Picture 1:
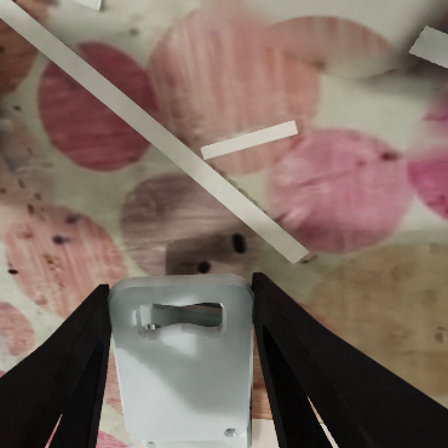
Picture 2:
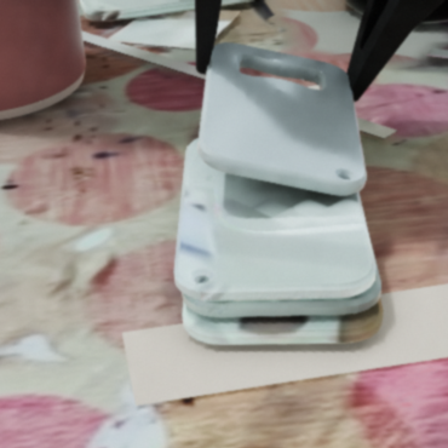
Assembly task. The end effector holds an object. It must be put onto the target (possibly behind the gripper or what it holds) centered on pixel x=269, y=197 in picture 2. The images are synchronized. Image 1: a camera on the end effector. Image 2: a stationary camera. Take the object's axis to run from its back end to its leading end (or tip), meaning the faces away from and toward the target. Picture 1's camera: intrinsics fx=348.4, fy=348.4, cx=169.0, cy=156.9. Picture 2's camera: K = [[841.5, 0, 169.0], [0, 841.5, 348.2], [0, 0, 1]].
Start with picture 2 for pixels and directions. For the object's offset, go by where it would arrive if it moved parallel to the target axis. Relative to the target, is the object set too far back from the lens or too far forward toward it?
Too far back from the lens, 30 mm.

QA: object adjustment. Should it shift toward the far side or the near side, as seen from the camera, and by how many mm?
Near side, 30 mm

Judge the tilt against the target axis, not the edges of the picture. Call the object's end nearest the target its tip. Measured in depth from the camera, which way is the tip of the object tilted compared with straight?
Away from the camera

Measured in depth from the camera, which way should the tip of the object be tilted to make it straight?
Toward the camera

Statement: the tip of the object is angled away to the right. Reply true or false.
false

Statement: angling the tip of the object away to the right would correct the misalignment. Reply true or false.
true

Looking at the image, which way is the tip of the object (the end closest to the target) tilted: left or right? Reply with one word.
left

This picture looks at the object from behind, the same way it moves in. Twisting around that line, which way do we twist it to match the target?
Counterclockwise.

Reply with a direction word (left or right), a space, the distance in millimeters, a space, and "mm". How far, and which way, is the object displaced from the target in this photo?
right 2 mm

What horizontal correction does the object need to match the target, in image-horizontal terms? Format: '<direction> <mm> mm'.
left 2 mm

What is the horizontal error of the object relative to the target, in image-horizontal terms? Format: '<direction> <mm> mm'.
right 2 mm
